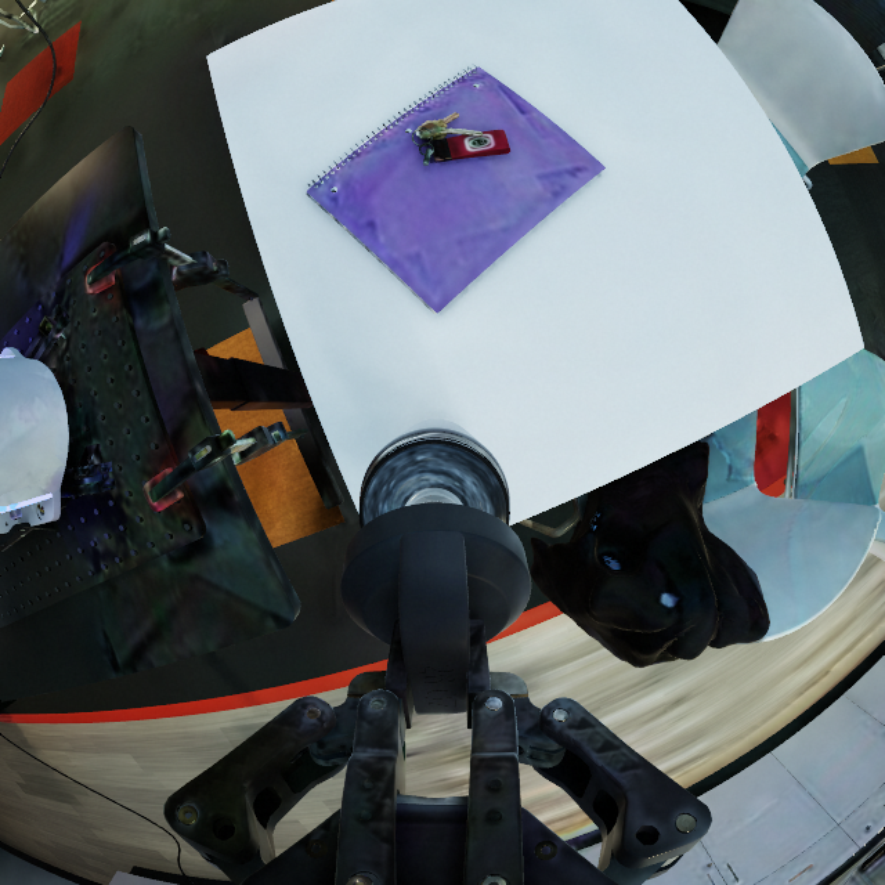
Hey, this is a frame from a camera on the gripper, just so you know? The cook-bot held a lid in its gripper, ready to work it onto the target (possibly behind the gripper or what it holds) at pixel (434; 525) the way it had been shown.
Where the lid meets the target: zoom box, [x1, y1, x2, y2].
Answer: [260, 370, 560, 670]
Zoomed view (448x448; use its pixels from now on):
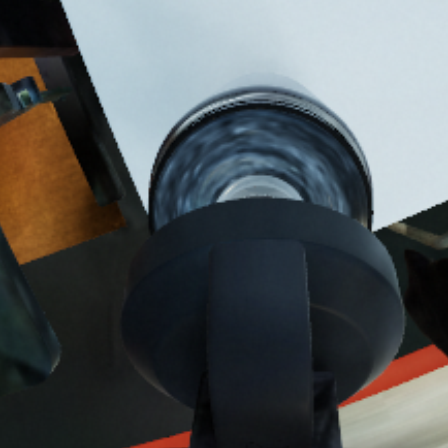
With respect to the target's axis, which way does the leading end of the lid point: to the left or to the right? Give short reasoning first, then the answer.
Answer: Leading end at [261, 299]
30 mm back along its center line: [264, 388]
If it were straight, that would be at [260, 345]
The difference has a component of 4.9 px to the right
At about 4.17 px/mm, that's 4.9 / 4.17 = 1.2 mm
Its back end leans asin(1.2 / 30) = 2° that way, so its leading end points to the left
So: Left
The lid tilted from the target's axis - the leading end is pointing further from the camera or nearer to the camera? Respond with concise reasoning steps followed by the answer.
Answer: Leading end at [261, 299]
30 mm back along its center line: [264, 388]
If it were straight, that would be at [260, 345]
The difference has a component of 49.4 px further from the camera
At about 3.6 px/mm, that's 49.4 / 3.6 = 13.7 mm
Its back end leans asin(13.7 / 30) = 27° that way, so its leading end points nearer to the camera
So: Nearer
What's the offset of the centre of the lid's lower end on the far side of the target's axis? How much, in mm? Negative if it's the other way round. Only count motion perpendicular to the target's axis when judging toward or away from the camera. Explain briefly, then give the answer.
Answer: Leading end at [261, 299], target at [259, 231]
Gap along the axis ≈ 24.0 mm
Pushed straight on, it lands at [262, 271]
Its miss has a component of 40.4 px further from the camera
Scale that way ≈ 3.05 px/mm
Offset = 40.4 / 3.05 = 13.2 mm
So: +13.2
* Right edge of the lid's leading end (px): [395, 296]
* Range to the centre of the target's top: 20.2 cm
